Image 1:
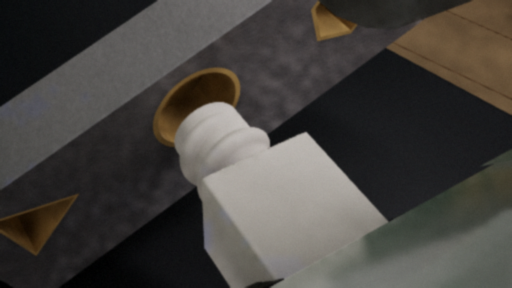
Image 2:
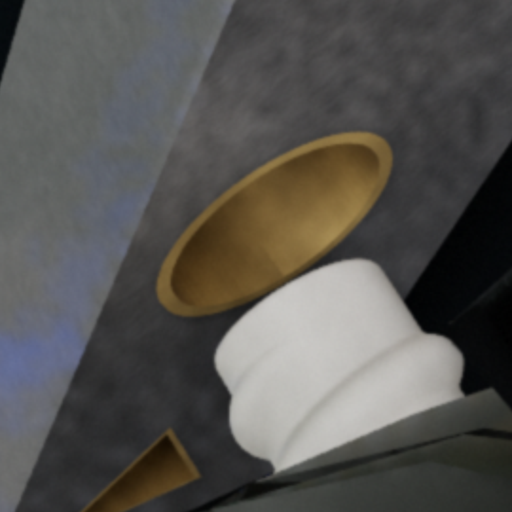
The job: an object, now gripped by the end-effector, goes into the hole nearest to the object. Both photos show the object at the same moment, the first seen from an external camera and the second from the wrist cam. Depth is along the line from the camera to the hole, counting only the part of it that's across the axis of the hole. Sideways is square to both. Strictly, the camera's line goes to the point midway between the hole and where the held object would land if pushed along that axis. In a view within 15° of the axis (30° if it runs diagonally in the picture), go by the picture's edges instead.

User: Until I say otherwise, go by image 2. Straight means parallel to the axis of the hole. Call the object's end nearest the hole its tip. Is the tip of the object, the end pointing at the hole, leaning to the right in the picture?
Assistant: Yes
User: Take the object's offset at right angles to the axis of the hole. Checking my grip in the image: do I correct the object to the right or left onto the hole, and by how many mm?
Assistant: Right, 4 mm
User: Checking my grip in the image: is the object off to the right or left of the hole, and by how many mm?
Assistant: Left, 4 mm
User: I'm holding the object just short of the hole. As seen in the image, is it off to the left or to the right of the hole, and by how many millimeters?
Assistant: To the left, 4 mm
